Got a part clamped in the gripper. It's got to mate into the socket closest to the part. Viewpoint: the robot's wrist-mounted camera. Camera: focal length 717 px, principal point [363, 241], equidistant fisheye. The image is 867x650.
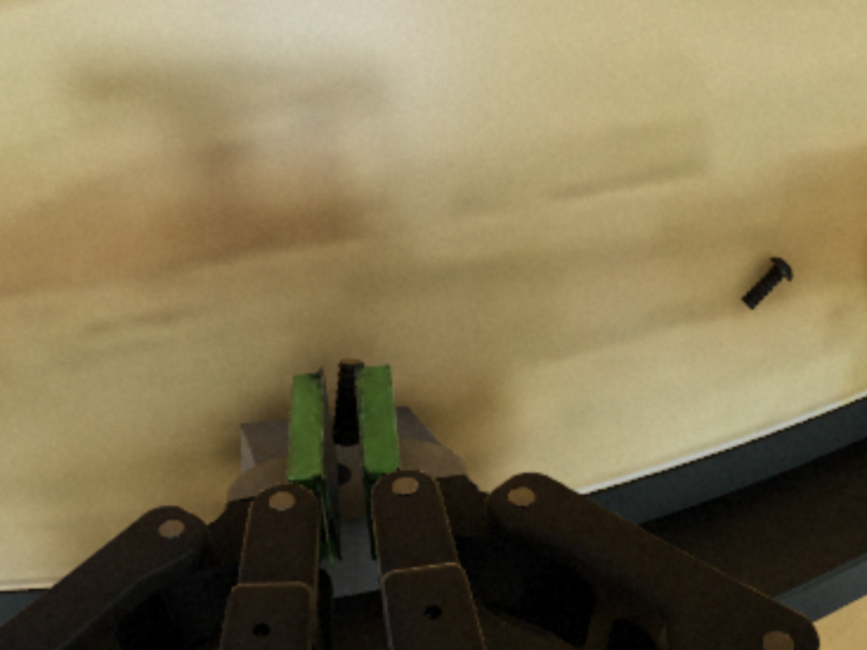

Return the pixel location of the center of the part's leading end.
[344, 442]
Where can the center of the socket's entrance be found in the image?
[326, 473]
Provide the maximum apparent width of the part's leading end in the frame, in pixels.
41 px
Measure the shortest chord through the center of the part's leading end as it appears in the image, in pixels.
16 px
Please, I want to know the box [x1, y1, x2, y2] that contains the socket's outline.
[300, 460, 351, 487]
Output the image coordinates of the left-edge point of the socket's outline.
[300, 472]
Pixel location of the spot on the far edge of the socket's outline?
[326, 460]
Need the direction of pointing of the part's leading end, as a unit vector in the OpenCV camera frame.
[-0.08, 0.99, 0.11]
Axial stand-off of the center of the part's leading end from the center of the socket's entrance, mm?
13.6 mm
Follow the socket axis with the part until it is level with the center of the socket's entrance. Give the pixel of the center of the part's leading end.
[342, 491]
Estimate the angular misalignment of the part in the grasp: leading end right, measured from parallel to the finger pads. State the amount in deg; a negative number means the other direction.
-10
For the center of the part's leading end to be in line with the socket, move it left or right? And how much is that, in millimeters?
Left, 4.2 mm
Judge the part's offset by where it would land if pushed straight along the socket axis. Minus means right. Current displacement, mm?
-4.2 mm
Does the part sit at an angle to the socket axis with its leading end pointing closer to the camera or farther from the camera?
Closer
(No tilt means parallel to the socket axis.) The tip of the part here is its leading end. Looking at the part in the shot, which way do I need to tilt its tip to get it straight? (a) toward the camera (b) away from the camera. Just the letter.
b
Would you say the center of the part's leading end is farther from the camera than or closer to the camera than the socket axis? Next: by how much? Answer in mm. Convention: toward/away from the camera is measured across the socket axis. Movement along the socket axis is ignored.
Closer, 7.5 mm
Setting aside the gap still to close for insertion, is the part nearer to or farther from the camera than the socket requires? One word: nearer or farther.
nearer
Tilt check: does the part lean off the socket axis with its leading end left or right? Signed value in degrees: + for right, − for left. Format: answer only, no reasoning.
-2
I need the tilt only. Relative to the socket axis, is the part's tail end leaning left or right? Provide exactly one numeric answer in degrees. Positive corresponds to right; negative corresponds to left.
2
